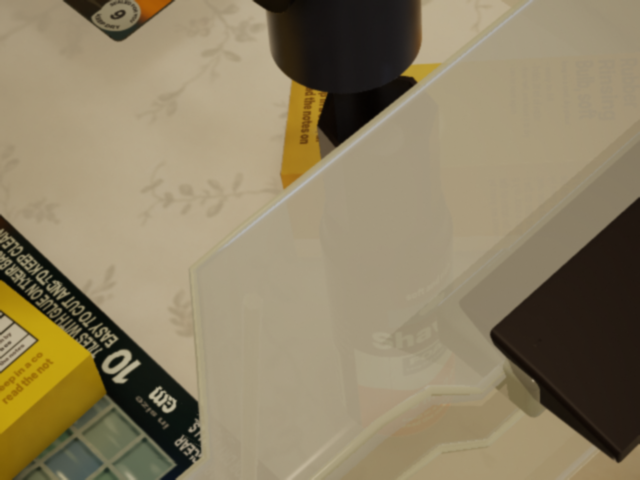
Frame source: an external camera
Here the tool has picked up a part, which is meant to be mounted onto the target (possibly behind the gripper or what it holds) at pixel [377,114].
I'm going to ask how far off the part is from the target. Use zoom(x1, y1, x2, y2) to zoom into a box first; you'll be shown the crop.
zoom(220, 0, 490, 270)
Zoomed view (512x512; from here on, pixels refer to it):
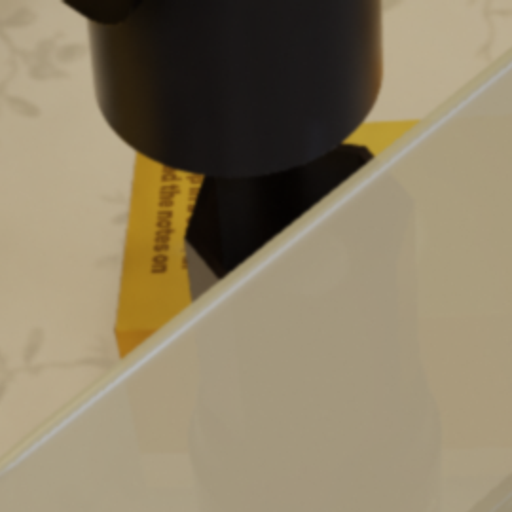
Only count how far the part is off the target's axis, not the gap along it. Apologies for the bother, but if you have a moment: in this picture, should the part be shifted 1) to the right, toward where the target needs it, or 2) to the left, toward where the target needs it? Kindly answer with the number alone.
1
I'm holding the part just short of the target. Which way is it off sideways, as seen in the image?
Left.
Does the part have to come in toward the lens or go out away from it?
in
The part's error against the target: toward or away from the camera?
Away
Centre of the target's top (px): (298, 217)
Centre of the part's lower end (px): (237, 72)
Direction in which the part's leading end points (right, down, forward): [0.06, 0.62, 0.79]
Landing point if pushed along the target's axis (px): (249, 202)
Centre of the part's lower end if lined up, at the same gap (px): (289, 87)
